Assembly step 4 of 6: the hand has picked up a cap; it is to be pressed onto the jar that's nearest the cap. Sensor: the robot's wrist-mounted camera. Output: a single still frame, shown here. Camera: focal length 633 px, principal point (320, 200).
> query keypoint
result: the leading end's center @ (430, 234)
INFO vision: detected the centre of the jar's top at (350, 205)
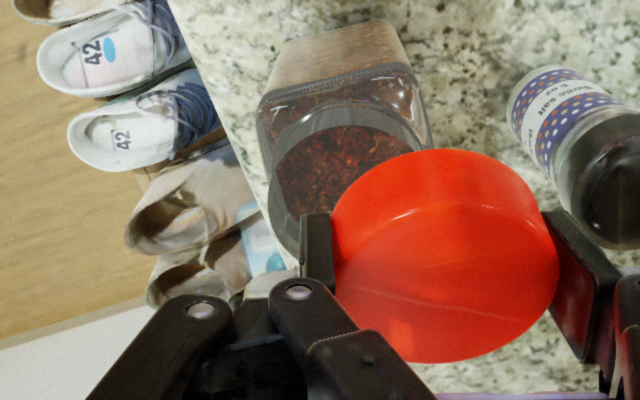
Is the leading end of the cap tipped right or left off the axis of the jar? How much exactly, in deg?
0°
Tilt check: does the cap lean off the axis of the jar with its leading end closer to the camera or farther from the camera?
closer
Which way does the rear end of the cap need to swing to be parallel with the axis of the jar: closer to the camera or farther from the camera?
closer
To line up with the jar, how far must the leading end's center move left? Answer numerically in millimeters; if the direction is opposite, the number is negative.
21.0
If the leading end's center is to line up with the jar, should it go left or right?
left
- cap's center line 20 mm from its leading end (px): (443, 289)
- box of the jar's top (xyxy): [266, 125, 434, 277]
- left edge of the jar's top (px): (268, 217)
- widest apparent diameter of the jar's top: 168 px
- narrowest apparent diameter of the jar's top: 150 px
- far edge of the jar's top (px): (363, 276)
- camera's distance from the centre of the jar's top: 19.1 cm
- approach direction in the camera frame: [0.03, -0.42, 0.91]
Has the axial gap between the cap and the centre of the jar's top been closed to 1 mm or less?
no
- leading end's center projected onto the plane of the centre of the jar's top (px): (420, 199)
